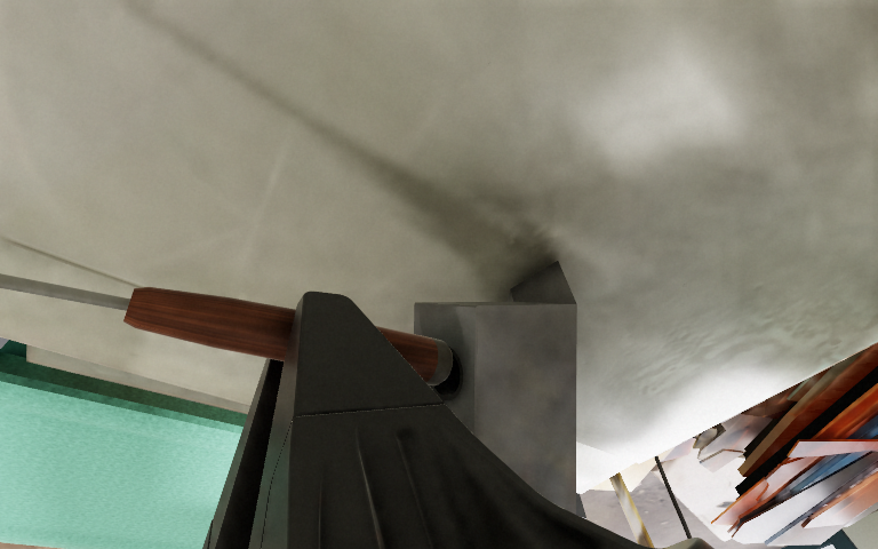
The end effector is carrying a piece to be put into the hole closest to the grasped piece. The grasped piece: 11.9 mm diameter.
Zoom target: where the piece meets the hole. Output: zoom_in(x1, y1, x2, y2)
zoom_in(400, 310, 520, 430)
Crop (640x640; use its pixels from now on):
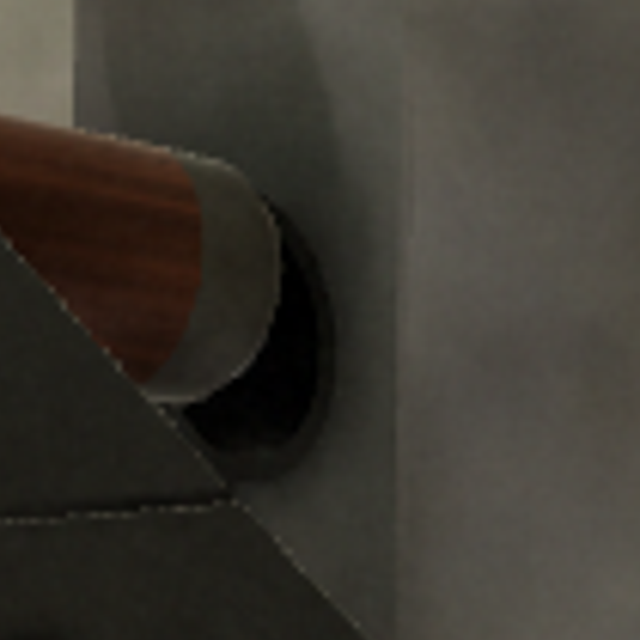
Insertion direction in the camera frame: [0.76, 0.04, 0.65]
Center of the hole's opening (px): [235, 333]
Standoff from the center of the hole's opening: 4.2 mm
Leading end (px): [223, 285]
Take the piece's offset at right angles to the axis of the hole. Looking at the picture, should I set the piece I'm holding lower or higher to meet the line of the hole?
lower
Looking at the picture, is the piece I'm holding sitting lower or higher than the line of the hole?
higher
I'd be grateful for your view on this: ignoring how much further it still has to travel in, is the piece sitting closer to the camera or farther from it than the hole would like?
closer
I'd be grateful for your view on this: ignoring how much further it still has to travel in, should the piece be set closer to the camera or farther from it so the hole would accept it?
farther
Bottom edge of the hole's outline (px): [252, 459]
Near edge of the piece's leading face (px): [296, 273]
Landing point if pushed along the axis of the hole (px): [285, 277]
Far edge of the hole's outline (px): [159, 343]
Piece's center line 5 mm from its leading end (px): [143, 270]
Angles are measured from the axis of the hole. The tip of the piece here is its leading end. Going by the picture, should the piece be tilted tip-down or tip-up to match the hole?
tip-up
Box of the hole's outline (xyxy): [158, 210, 319, 459]
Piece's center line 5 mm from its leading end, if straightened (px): [145, 295]
